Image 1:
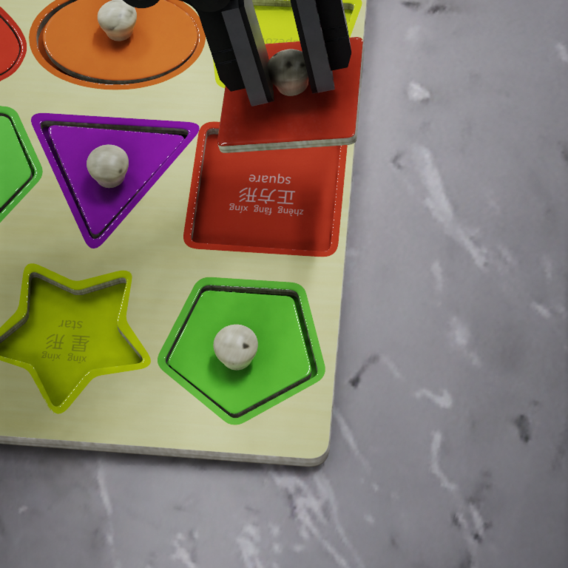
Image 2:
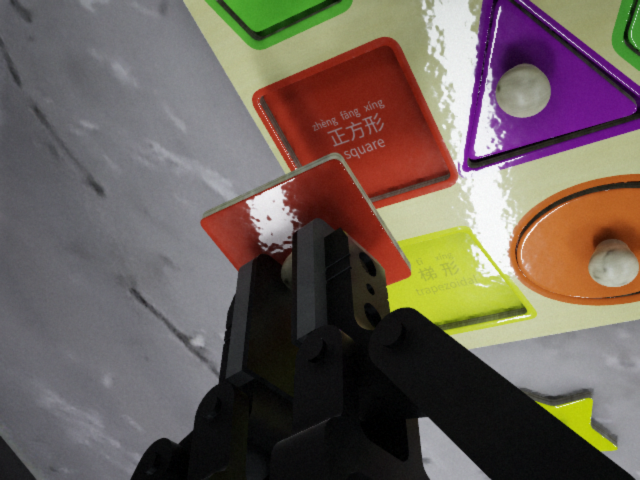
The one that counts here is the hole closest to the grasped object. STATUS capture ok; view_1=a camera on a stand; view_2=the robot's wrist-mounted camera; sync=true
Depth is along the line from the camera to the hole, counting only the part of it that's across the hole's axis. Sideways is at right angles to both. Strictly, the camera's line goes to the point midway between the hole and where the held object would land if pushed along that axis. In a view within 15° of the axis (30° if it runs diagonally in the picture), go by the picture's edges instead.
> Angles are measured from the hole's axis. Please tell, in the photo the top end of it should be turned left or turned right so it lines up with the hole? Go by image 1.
right
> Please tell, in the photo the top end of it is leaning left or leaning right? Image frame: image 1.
left
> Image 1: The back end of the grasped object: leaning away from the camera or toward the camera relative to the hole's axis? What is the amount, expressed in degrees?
Away, 8°
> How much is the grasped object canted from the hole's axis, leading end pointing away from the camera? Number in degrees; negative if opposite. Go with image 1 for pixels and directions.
-8
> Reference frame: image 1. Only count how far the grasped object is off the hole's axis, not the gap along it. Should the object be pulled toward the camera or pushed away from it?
pulled
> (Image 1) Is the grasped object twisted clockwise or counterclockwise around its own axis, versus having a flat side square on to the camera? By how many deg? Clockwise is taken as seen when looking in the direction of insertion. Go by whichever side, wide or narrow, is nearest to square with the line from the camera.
Clockwise, 16°
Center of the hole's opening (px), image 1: [266, 187]
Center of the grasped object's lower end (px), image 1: [293, 98]
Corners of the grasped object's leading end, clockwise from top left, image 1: [233, 54], [365, 43], [357, 145], [218, 154]
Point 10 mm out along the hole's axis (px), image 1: [265, 170]
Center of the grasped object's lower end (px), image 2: [308, 241]
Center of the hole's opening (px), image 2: [353, 138]
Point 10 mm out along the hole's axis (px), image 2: [345, 154]
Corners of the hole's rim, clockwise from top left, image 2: [255, 98], [389, 42], [453, 179], [324, 217]
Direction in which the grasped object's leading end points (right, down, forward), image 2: [0.07, -0.61, 0.79]
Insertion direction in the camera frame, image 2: [0.27, -0.58, 0.77]
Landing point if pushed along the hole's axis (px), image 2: [342, 171]
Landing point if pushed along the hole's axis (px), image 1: [296, 166]
